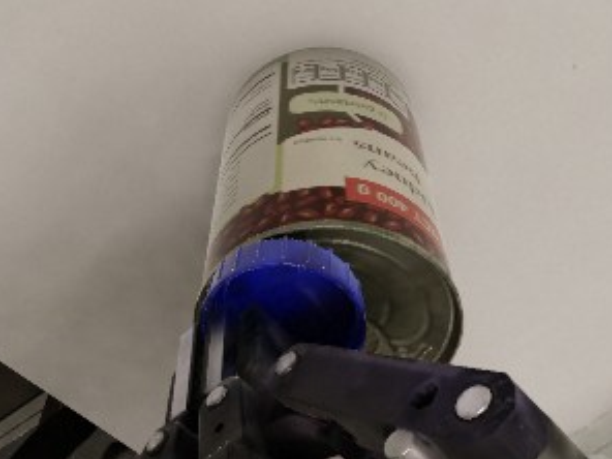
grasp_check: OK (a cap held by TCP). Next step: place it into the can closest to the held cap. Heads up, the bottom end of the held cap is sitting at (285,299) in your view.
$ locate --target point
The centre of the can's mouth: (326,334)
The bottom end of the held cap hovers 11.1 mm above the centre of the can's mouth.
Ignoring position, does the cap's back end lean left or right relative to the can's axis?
Left
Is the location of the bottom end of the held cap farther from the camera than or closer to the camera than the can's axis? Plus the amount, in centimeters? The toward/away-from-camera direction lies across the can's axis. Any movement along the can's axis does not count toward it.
2.28 cm closer
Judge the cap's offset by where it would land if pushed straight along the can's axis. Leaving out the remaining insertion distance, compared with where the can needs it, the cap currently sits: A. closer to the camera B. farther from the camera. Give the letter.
A
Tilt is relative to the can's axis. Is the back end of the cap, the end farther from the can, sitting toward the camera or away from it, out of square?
Toward the camera
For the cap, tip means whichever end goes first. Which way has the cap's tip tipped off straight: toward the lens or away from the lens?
Away from the lens, by 3°.
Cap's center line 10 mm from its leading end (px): (282,325)
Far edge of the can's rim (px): (324,419)
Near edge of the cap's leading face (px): (283,235)
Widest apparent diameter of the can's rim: 264 px
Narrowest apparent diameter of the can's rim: 189 px
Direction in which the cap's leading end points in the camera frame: [0.10, -0.60, 0.79]
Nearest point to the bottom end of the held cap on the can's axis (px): (327,363)
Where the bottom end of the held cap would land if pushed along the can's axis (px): (285,271)
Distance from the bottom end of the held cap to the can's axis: 2.52 cm
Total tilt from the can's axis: 4 degrees
